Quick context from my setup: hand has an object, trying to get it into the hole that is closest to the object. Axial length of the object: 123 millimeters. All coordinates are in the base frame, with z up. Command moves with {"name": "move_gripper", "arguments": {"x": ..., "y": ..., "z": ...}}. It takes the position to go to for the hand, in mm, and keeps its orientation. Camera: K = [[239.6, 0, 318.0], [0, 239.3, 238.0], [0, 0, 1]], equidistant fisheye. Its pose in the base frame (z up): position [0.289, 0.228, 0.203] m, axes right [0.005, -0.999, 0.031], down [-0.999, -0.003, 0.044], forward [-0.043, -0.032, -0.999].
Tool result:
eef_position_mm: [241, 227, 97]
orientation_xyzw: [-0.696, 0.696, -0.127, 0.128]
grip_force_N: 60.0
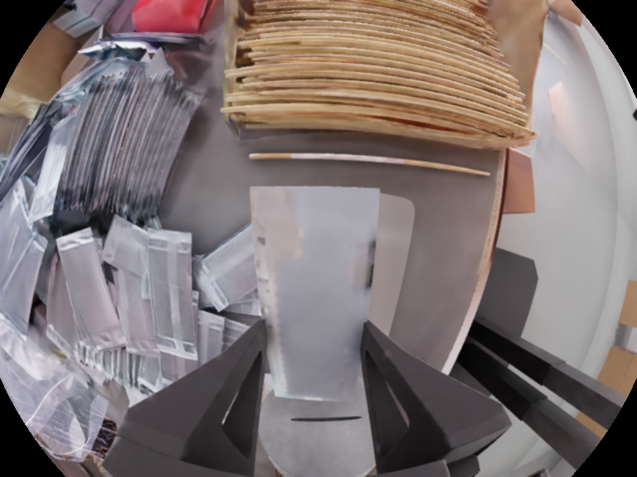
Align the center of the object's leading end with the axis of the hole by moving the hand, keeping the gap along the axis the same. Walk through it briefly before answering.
Now at [241, 227, 97]
Move by [-1, -9, 2]
x: 241 - 1 = 240
y: 227 - 9 = 218
z: 97 + 2 = 99
Answer: {"name": "move_gripper", "arguments": {"x": 240, "y": 218, "z": 99}}
